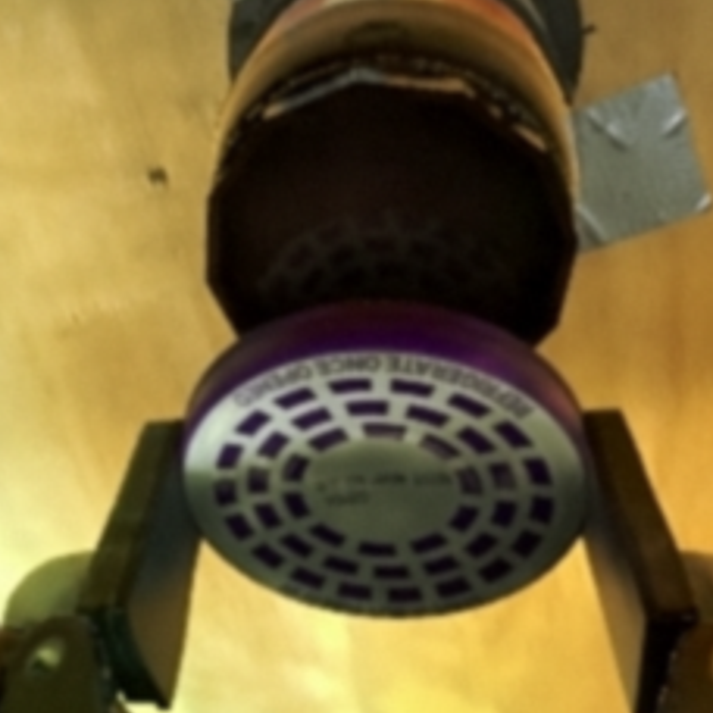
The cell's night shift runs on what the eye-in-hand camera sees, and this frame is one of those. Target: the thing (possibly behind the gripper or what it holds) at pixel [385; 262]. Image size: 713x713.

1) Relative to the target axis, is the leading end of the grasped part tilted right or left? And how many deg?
left, 1°
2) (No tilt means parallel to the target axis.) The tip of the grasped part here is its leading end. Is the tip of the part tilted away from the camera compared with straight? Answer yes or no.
no
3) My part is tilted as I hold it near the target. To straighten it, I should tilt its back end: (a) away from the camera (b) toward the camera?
b
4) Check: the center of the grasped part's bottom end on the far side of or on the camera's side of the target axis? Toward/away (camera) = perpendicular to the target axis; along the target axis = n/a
far side
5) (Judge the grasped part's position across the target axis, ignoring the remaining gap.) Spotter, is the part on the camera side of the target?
No
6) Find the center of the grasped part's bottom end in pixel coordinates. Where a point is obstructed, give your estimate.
(381, 455)
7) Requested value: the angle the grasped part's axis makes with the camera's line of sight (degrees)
49°
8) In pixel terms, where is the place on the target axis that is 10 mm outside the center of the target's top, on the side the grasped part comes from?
(383, 293)
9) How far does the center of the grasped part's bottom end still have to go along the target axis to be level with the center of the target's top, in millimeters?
9.4 mm
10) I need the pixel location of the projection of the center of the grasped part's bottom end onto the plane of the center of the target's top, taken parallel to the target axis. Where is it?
(383, 419)
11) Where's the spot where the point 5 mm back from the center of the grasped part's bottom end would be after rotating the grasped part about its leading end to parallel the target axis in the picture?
(380, 477)
